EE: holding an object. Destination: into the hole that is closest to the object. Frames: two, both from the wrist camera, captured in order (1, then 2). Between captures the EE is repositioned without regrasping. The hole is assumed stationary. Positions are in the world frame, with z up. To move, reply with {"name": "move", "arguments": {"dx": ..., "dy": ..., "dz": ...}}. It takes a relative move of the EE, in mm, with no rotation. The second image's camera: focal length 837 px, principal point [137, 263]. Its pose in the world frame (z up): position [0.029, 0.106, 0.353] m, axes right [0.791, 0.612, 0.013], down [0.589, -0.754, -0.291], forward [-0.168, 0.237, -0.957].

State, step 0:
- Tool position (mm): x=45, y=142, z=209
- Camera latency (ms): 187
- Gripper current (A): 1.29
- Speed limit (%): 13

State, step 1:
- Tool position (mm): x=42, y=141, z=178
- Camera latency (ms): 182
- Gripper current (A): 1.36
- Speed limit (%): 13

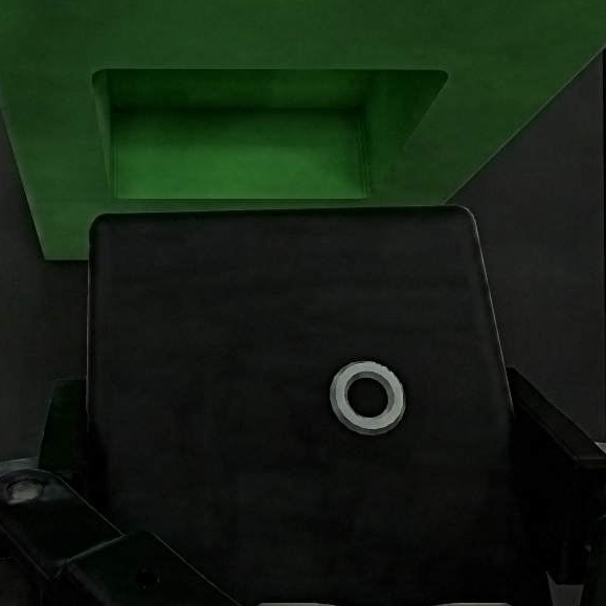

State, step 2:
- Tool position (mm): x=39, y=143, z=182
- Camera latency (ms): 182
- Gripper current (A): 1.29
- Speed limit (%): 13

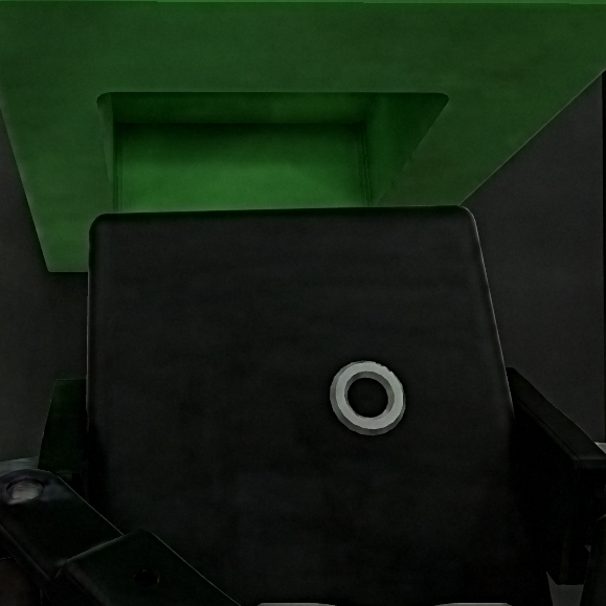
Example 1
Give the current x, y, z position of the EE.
x=39, y=143, z=182
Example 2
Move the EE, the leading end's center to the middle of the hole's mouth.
{"name": "move", "arguments": {"dx": -19, "dy": 26, "dz": -9}}
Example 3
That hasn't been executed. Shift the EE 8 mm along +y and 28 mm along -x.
{"name": "move", "arguments": {"dx": -28, "dy": 8, "dz": 0}}
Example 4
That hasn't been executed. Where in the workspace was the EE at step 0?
x=45, y=142, z=209
